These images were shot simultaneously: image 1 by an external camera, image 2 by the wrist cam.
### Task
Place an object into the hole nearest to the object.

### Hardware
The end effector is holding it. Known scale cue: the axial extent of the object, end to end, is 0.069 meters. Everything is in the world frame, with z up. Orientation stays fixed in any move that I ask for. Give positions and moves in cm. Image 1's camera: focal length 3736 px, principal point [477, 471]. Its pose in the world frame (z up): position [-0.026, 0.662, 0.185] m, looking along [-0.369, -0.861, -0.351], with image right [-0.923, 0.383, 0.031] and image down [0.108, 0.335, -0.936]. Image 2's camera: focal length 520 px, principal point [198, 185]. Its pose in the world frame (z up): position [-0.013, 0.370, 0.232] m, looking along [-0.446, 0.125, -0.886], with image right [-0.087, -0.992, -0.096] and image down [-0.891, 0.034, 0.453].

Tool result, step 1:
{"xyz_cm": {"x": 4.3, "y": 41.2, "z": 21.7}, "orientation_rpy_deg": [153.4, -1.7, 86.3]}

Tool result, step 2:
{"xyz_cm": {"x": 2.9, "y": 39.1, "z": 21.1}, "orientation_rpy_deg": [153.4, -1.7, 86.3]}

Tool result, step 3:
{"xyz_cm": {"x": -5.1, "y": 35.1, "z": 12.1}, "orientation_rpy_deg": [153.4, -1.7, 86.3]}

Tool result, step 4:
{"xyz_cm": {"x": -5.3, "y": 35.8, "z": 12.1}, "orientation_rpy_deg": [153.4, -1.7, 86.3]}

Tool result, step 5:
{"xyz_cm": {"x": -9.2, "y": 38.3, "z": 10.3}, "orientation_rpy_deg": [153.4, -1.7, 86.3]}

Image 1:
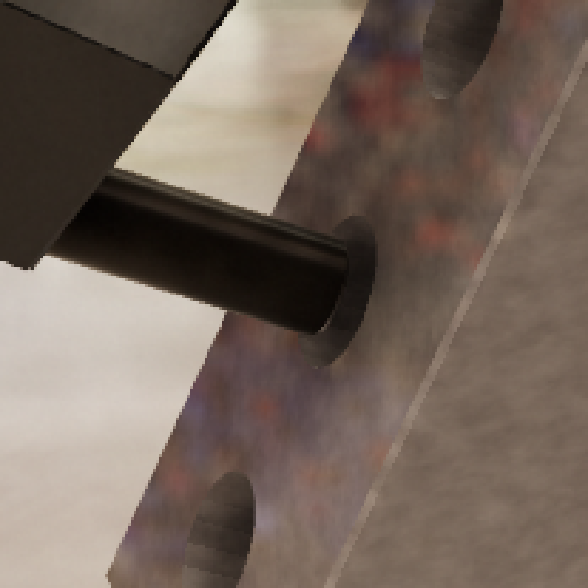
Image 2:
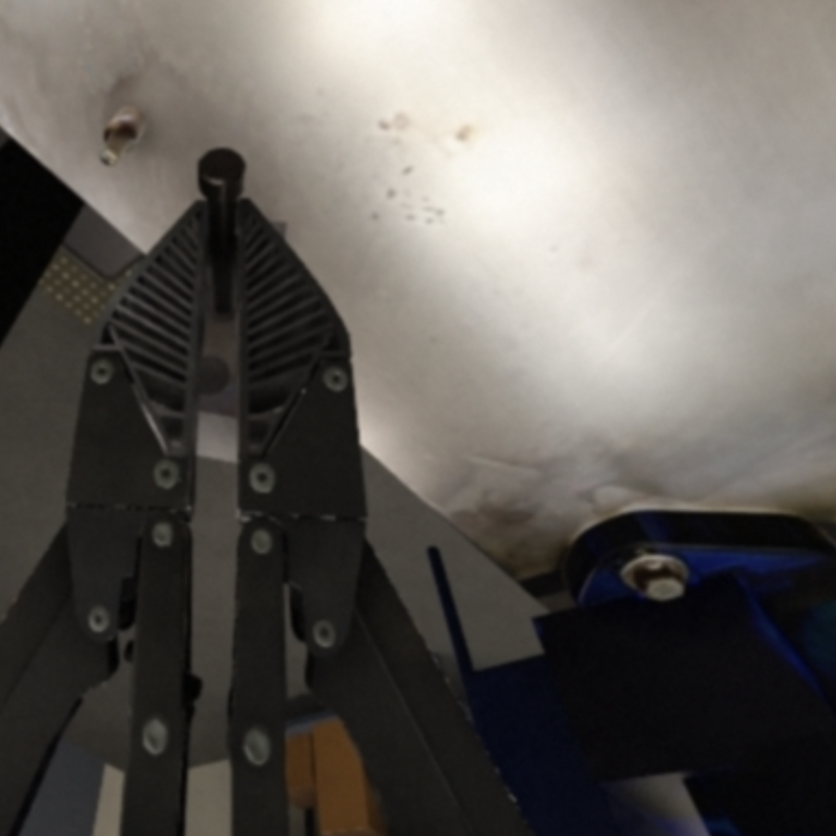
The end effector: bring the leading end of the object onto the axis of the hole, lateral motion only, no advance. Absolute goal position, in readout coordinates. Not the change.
{"x": -9.2, "y": 38.3, "z": 10.3}

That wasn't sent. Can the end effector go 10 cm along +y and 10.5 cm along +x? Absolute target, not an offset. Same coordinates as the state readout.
{"x": 1.3, "y": 48.3, "z": 10.3}
